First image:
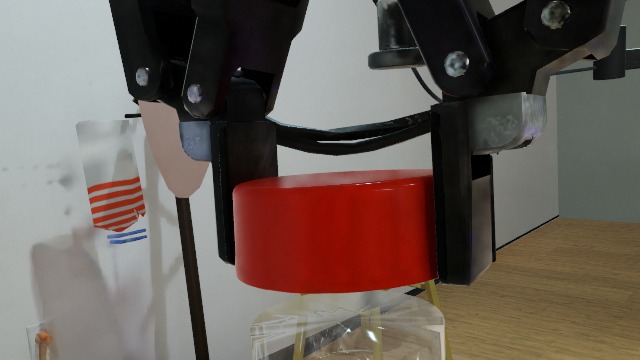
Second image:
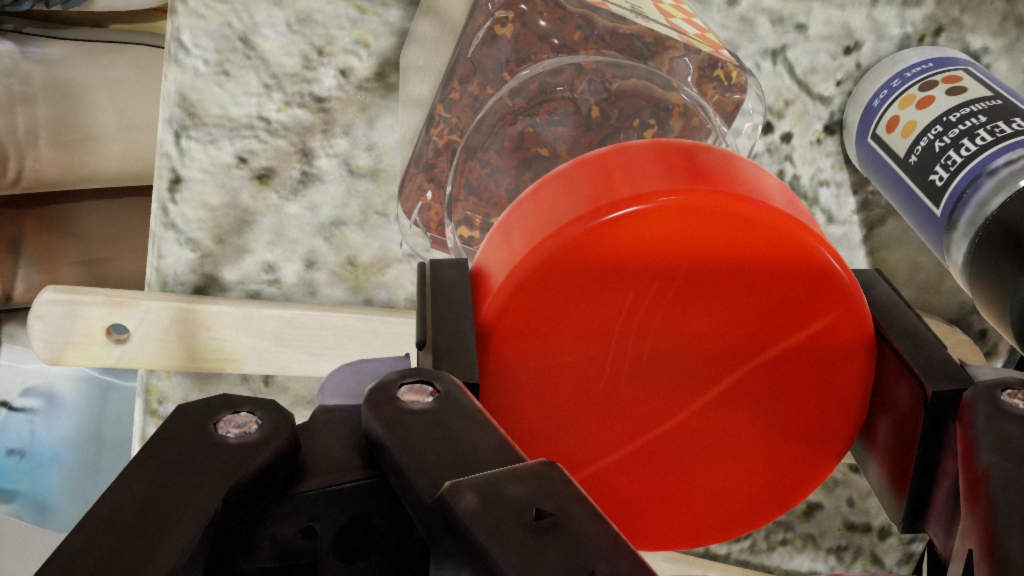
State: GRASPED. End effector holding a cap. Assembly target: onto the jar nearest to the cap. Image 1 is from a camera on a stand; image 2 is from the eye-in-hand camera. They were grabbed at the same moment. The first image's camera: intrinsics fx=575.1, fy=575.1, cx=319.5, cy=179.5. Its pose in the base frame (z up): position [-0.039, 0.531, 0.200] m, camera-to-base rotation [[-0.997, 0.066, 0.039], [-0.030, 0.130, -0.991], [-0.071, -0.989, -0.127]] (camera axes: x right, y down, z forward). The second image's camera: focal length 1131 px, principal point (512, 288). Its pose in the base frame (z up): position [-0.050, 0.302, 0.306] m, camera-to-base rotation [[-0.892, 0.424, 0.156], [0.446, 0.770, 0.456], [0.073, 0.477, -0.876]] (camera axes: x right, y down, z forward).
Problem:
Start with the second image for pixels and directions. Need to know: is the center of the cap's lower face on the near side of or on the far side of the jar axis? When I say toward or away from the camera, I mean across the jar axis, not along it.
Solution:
Far side
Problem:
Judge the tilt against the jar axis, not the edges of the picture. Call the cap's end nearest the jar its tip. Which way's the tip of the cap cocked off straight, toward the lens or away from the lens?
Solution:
Away
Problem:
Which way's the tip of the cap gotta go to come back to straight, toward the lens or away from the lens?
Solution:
Toward
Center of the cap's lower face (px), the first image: (349, 264)
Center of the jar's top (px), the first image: (346, 319)
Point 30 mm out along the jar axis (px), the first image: (338, 205)
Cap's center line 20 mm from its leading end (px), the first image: (344, 184)
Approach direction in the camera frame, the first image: [0.07, 0.99, 0.13]
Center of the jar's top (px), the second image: (609, 252)
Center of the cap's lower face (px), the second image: (647, 316)
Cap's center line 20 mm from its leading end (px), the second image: (670, 383)
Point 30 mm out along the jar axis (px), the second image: (642, 350)
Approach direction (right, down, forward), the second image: [-0.07, -0.48, 0.88]
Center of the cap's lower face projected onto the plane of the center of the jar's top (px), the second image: (629, 268)
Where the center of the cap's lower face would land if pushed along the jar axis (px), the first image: (353, 325)
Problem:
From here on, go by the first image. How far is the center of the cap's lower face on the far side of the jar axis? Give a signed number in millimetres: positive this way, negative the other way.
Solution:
-4.2
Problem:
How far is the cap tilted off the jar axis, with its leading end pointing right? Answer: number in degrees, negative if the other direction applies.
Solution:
0
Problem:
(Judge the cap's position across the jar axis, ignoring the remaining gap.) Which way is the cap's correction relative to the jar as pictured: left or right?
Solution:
Left
